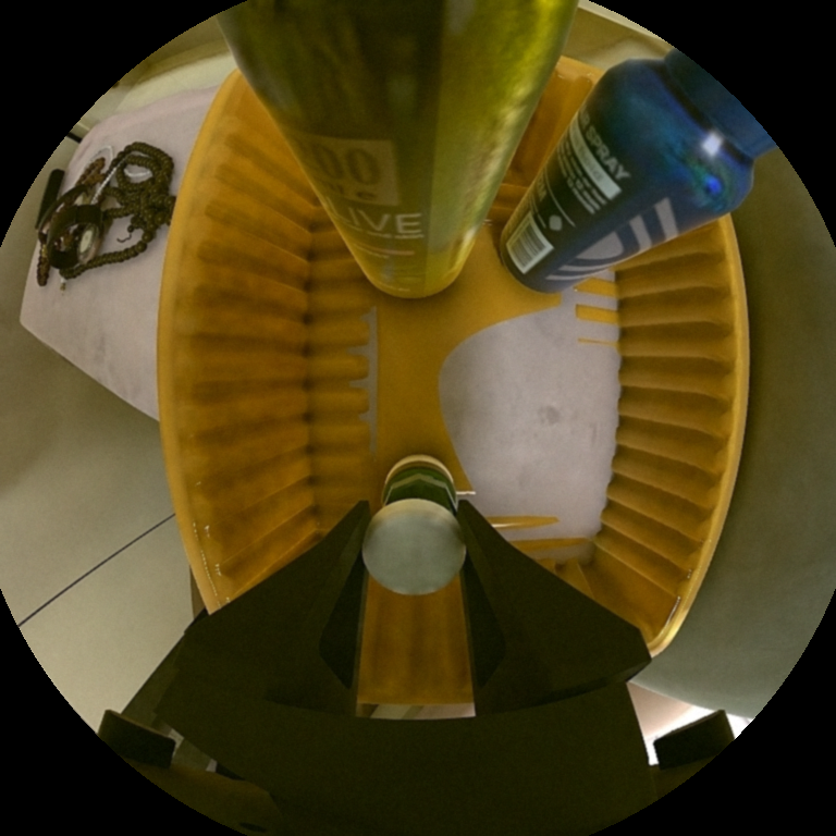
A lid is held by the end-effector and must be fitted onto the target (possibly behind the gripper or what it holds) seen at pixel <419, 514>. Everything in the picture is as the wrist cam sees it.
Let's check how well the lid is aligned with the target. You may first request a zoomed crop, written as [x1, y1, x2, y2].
[350, 420, 530, 600]
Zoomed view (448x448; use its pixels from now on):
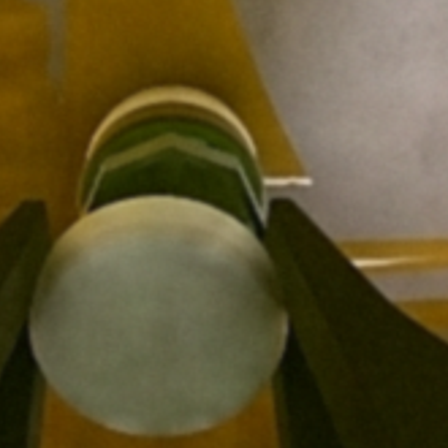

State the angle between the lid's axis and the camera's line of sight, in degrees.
30

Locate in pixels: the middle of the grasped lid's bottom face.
(158, 306)

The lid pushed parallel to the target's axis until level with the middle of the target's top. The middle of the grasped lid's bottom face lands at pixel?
(159, 267)

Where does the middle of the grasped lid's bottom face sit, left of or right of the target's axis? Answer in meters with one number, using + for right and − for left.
-0.0018

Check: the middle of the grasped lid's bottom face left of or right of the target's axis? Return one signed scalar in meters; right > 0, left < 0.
-0.0018

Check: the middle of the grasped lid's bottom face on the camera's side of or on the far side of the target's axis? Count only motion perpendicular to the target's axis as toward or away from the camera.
far side

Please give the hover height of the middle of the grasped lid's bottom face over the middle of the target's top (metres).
0.0114

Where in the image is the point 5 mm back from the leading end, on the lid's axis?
(158, 325)

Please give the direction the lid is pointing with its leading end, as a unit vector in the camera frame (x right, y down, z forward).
[0.00, -0.13, 0.99]

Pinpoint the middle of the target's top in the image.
(172, 234)

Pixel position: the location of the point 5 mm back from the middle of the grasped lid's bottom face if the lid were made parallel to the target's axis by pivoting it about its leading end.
(158, 325)

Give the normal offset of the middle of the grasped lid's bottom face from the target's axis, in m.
0.0057
